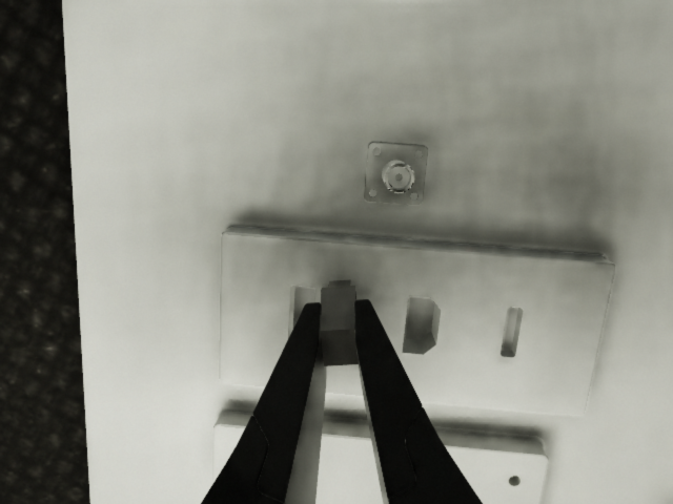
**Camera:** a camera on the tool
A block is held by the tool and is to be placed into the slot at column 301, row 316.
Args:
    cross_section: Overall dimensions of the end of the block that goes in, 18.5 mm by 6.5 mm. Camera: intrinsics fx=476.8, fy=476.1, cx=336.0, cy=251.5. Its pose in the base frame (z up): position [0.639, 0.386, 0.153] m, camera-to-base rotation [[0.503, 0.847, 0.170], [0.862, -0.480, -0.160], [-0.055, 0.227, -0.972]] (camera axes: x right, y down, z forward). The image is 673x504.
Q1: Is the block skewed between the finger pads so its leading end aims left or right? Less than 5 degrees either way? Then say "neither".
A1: neither

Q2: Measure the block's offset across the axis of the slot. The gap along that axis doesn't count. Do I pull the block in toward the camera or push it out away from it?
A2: Push it out away from the camera, 6 mm.

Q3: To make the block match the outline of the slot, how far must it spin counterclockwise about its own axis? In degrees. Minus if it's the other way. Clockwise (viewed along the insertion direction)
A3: -9

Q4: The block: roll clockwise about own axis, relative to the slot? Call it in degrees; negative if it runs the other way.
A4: -9

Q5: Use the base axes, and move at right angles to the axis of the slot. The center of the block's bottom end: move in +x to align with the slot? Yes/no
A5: No

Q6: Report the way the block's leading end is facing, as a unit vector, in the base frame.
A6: [-0.03, 0.00, -1.00]

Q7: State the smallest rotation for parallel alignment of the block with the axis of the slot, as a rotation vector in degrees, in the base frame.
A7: [0, -2, 0]

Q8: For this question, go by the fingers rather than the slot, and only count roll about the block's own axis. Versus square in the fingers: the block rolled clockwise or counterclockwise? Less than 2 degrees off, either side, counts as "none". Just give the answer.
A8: none

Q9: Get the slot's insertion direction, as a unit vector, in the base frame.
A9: [0.00, 0.00, -1.00]
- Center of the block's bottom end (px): (342, 309)
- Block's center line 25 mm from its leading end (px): (339, 346)
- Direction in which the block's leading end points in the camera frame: [0.04, -0.26, 0.97]
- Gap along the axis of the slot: 2 mm
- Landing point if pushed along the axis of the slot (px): (342, 307)
